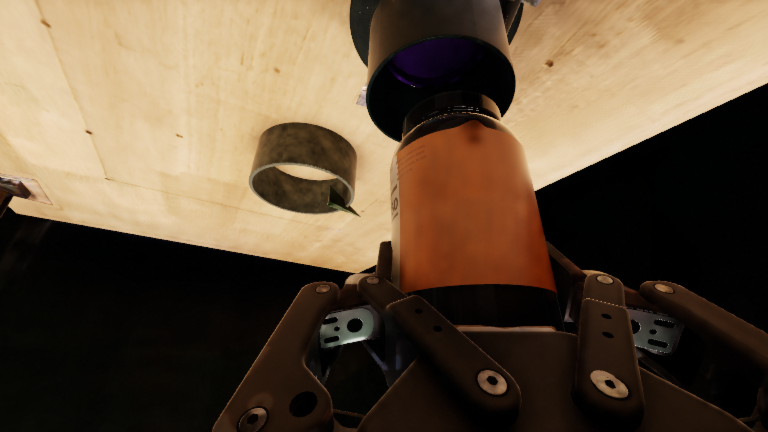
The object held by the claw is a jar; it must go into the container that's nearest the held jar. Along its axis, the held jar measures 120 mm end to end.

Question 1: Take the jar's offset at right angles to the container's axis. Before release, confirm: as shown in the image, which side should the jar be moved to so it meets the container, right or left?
Left
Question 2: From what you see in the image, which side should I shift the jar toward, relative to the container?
The left
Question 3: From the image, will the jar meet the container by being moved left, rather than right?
Yes
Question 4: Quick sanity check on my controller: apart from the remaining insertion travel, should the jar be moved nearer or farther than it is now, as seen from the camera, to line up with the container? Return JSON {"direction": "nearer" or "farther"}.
{"direction": "nearer"}
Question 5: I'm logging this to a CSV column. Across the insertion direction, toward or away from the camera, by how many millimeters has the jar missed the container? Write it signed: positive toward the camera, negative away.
-15.8
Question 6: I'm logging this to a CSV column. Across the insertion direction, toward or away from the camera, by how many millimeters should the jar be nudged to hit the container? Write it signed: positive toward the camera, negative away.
15.8
